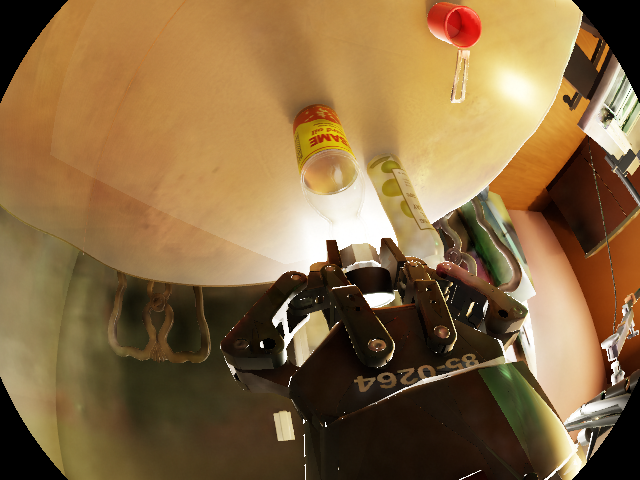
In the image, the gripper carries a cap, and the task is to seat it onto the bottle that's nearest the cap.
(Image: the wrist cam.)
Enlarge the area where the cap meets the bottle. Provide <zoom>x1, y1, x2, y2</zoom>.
<zoom>320, 220, 420, 320</zoom>
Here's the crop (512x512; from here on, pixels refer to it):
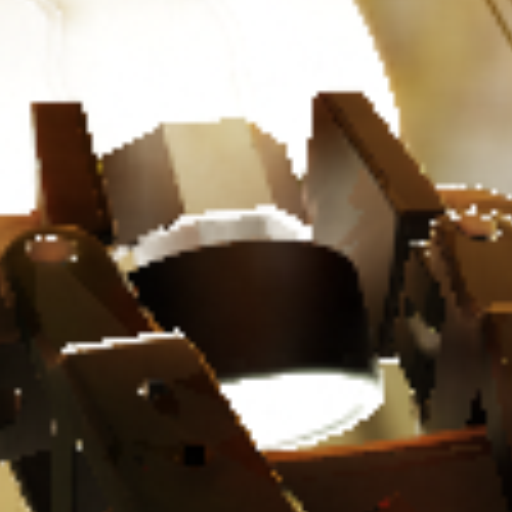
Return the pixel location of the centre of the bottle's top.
(204, 262)
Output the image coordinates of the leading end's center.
(222, 297)
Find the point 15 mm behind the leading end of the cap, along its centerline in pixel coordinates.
(240, 408)
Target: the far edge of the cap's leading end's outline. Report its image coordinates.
(234, 343)
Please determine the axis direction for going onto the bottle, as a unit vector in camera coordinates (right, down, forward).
[-0.16, -0.82, 0.54]
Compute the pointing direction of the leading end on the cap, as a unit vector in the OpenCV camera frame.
[-0.07, -0.84, 0.54]
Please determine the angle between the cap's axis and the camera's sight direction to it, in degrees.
68 degrees
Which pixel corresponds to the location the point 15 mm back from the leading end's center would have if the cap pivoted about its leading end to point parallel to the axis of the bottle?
(251, 406)
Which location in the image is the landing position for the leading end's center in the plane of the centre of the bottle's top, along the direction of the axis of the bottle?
(208, 242)
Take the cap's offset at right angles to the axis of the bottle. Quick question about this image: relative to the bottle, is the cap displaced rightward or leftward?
It's displaced rightward.
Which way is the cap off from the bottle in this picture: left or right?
right
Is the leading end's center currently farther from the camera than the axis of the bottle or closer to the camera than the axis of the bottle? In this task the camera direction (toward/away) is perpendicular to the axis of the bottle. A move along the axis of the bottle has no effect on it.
Closer
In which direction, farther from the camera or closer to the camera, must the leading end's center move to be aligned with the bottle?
Farther
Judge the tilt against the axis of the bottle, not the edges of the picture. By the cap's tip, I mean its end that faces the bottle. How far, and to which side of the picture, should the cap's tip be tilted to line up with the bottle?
5° to the left
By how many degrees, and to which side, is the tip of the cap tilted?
5° to the right
